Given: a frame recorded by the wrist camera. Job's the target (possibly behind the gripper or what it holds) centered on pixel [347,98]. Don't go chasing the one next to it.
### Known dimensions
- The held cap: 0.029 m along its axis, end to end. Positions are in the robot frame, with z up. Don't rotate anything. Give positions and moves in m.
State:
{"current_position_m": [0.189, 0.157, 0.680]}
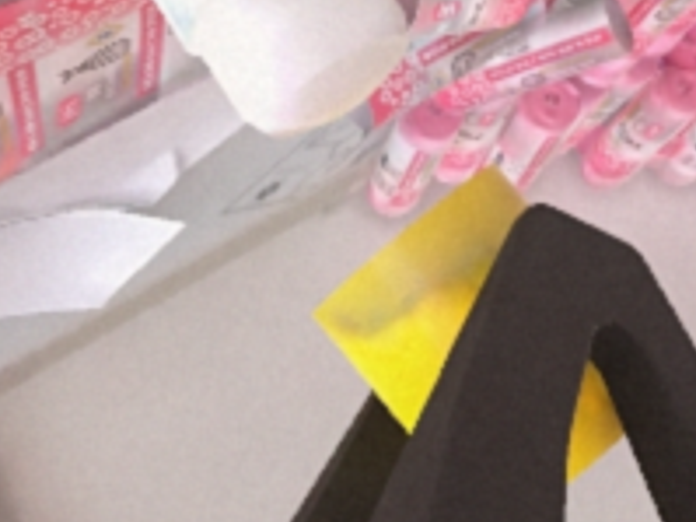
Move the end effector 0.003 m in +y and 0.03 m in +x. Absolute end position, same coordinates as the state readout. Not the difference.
[0.219, 0.160, 0.680]
